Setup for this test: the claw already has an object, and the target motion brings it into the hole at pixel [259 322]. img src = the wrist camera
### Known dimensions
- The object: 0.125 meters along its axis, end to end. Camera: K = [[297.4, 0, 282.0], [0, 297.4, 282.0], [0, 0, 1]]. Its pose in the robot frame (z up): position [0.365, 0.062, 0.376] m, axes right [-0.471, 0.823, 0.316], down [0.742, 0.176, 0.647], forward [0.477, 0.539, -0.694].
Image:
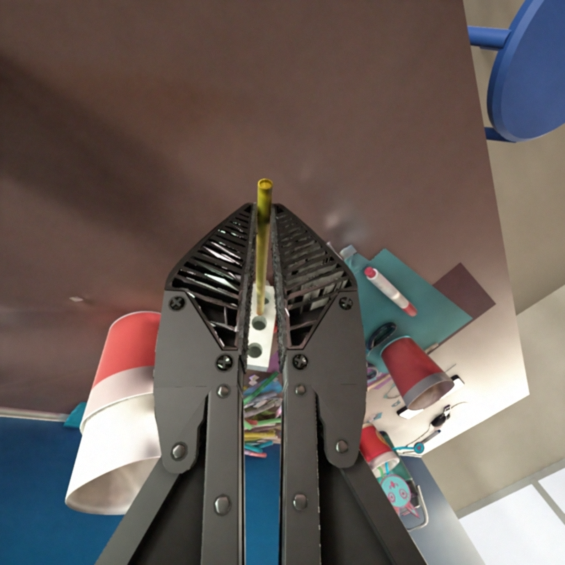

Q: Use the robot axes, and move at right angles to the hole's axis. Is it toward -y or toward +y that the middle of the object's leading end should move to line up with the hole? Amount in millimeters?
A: 0.5 mm -y

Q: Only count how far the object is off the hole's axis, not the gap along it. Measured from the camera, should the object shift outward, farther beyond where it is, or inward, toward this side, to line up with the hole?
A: Inward

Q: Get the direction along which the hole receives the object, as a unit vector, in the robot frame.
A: [0.76, 0.48, -0.43]

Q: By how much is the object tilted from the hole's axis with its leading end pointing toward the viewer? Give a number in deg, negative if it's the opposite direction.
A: 7.4

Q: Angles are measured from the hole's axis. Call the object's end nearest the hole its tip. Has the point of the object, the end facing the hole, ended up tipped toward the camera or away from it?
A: Toward the camera

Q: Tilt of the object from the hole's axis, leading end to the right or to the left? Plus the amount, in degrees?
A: 1.2° right

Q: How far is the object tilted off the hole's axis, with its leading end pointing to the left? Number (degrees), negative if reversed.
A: -1.2

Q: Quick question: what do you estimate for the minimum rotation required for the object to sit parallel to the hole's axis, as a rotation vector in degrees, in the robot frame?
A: [-3, 7, 1]

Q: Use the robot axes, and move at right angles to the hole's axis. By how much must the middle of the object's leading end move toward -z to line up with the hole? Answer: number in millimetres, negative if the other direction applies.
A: -7.0
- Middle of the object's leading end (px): (259, 312)
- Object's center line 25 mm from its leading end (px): (260, 297)
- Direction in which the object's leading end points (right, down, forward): [-0.08, 0.49, 0.87]
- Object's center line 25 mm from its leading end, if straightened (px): (260, 301)
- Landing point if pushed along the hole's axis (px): (259, 312)
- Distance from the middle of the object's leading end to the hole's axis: 8.2 mm
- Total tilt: 7.5°
